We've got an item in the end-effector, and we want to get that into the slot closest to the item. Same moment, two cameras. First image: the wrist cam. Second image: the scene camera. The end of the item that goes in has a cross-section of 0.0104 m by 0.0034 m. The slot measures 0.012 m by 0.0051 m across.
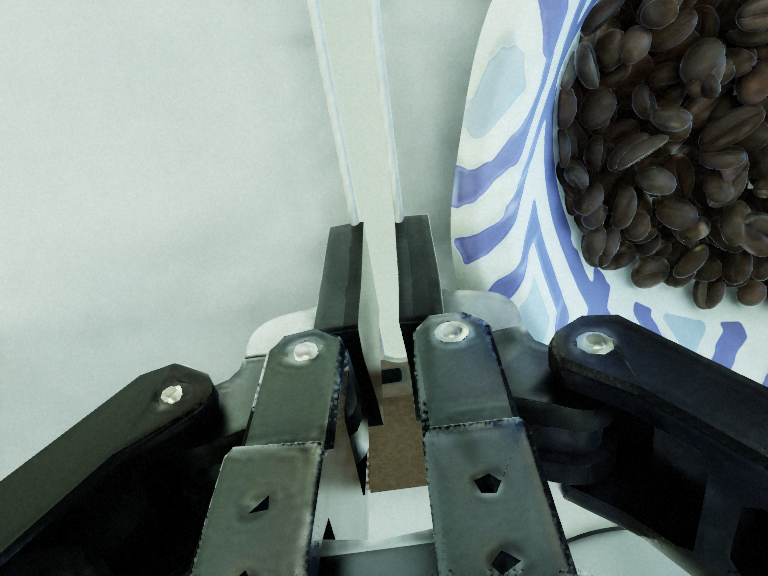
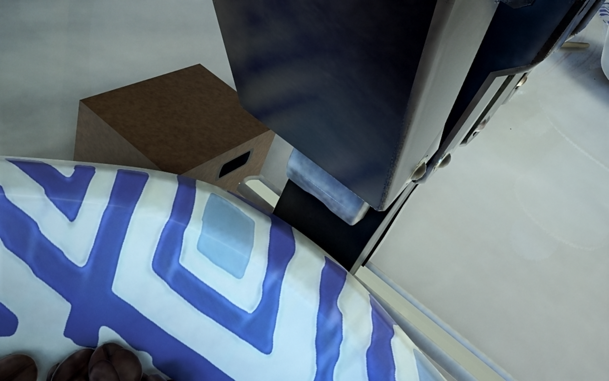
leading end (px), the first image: (399, 360)
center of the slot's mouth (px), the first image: (377, 377)
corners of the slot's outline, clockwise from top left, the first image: (352, 374), (401, 367), (402, 381), (352, 388)
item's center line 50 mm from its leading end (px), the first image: (367, 156)
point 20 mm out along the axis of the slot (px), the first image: (363, 310)
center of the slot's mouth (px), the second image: (234, 164)
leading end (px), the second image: (245, 179)
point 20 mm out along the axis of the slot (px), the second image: (291, 209)
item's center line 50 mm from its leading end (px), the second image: (404, 311)
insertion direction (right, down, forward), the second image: [-0.76, -0.60, 0.26]
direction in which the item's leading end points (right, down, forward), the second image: [-0.75, -0.60, 0.27]
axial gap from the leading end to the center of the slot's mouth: 0.8 cm
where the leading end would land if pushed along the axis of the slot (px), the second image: (223, 161)
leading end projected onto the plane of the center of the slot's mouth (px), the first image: (404, 385)
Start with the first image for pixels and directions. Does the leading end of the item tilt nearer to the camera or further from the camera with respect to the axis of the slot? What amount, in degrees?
0 deg
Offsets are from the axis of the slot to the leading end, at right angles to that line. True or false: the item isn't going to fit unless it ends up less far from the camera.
False
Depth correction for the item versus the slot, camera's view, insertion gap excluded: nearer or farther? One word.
farther
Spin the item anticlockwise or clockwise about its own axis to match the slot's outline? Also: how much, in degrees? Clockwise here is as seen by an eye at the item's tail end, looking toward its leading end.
anticlockwise, 11 deg
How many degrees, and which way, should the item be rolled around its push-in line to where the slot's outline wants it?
11° counterclockwise.
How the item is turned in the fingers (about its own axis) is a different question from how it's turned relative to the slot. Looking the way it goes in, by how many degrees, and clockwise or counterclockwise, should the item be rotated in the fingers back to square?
It should be rotated 10° counterclockwise back to square.
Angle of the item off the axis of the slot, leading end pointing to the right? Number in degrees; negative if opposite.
-1
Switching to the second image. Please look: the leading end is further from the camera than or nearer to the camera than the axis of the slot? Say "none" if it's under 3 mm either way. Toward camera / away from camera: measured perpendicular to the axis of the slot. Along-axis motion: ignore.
nearer
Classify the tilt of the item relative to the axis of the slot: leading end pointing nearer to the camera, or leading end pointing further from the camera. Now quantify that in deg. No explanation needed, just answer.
further, 1 deg
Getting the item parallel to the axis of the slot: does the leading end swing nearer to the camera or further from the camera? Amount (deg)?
nearer, 1 deg
